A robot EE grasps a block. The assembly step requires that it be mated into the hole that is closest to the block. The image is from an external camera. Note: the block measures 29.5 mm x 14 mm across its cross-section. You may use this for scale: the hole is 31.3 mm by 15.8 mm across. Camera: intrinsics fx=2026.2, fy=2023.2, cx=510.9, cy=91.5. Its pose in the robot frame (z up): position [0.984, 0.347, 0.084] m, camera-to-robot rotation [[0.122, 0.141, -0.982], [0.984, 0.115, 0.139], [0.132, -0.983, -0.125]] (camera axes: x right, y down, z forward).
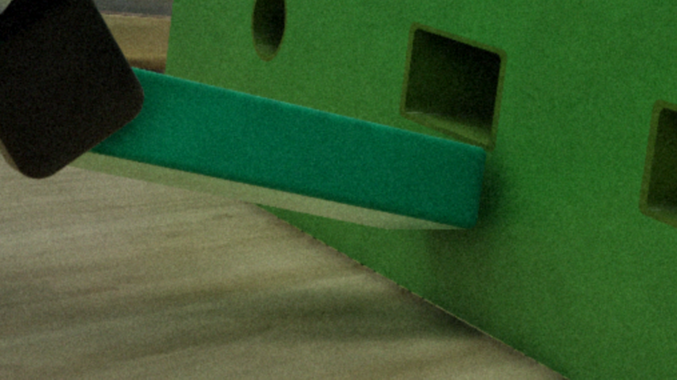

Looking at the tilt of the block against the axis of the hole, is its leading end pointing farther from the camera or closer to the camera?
farther
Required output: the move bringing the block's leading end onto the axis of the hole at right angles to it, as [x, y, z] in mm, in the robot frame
[-6.1, -2.7, 17.8]
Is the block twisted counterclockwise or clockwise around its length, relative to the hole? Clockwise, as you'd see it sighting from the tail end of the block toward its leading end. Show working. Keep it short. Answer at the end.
Across its leading end, its midline runs from x=432, y=230 to x=444, y=151
Matched to the hole, that would run from x=427, y=229 to x=448, y=151
So it's rolled about 14° counterclockwise
Final answer: counterclockwise
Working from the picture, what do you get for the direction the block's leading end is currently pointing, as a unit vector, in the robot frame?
[-0.40, 0.90, -0.16]
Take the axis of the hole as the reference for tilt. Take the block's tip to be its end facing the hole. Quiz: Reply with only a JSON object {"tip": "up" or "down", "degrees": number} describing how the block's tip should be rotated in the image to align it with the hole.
{"tip": "up", "degrees": 9}
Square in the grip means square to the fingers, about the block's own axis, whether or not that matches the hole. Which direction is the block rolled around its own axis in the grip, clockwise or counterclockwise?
counterclockwise
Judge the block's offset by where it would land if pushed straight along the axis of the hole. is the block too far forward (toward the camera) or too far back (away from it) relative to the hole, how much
too far forward, 3.4 mm
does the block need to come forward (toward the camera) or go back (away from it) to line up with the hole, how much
back, 3.4 mm
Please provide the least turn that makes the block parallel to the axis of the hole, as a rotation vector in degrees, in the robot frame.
[8, 4, 0]
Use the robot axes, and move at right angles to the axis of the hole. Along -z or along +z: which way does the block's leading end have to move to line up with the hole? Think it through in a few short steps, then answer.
Move down in the image ≈ -18.7 mm, along [0.16, 0.07, -0.98]
Move farther from the camera ≈ 3.4 mm, along [-0.90, -0.40, -0.17]
z: -18.7 × -0.98 + 3.4 × -0.17 = 17.7 mm
Final answer: +z
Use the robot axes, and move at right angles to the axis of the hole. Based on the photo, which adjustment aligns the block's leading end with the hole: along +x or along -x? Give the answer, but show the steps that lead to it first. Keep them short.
Move down in the image ≈ -18.7 mm, along [0.16, 0.07, -0.98]
Move farther from the camera ≈ 3.4 mm, along [-0.90, -0.40, -0.17]
x: -18.7 × 0.16 + 3.4 × -0.9 = -6.1 mm
Final answer: -x
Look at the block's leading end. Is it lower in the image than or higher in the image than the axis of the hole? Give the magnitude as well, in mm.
lower, 18.7 mm
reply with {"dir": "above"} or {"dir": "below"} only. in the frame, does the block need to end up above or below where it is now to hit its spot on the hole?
{"dir": "above"}
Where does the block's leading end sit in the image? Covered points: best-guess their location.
x=438, y=190
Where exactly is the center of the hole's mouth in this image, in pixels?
x=450, y=84
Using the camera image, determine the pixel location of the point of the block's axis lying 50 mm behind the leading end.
x=177, y=135
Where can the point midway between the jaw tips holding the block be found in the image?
x=46, y=121
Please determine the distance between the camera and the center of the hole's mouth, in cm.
35.8 cm
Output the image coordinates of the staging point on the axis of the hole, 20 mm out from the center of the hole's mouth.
x=350, y=79
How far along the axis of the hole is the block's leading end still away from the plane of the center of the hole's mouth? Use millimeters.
3.6 mm
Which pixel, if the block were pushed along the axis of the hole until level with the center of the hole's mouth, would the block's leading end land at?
x=456, y=191
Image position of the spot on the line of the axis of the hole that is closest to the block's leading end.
x=432, y=83
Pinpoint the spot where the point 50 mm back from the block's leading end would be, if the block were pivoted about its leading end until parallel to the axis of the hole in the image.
x=168, y=183
